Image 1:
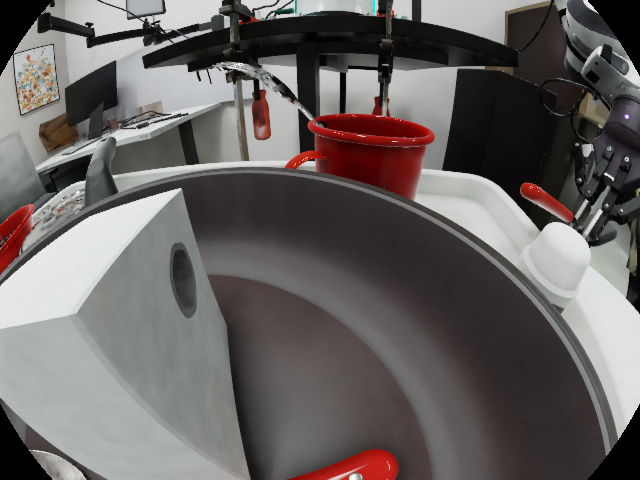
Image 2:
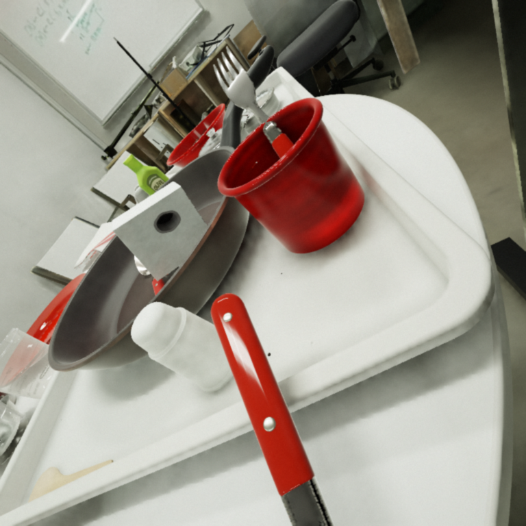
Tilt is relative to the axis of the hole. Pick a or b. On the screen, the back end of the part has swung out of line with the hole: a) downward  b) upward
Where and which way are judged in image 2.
a

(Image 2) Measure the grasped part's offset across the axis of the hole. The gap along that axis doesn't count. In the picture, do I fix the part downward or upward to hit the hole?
Fix it downward in the picture.

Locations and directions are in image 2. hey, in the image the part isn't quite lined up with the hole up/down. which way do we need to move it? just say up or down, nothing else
down
